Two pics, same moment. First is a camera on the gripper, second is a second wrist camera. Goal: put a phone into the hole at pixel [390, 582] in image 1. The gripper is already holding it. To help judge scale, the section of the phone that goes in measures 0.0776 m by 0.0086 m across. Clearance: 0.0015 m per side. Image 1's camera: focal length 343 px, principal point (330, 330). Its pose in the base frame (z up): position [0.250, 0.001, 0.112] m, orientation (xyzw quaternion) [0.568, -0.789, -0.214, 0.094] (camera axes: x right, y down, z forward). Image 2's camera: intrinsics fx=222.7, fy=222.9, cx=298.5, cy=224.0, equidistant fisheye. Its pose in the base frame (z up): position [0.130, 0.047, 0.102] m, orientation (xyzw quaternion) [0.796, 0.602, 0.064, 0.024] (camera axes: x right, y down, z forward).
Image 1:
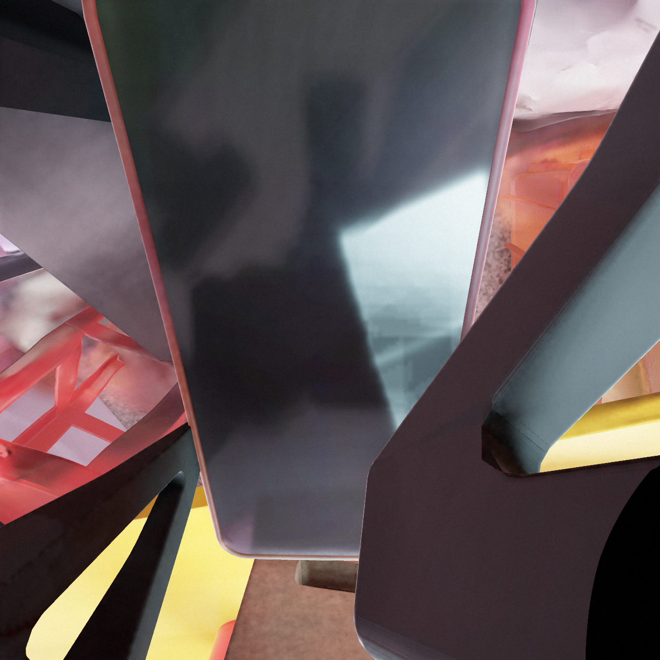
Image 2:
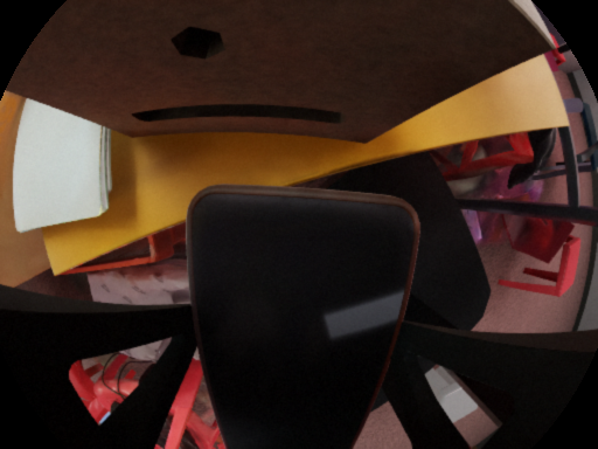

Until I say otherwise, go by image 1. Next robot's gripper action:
Twist the phone 5.9° clockwise, as seen from its rear end. Move the phone 27.0 mm right and 6.2 mm to the far side. Then slide it straight in.
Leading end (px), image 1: (323, 551)
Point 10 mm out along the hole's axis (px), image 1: (392, 568)
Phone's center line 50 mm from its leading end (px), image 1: (320, 452)
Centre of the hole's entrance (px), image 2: (231, 110)
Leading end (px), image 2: (307, 187)
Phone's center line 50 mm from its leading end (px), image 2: (297, 331)
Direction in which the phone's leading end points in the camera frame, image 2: [0.07, -0.99, -0.12]
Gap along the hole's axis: 26.1 mm
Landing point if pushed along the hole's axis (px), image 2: (312, 108)
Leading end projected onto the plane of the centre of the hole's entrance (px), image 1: (324, 590)
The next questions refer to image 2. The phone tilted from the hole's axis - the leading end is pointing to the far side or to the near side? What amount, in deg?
Near side, 0.8°
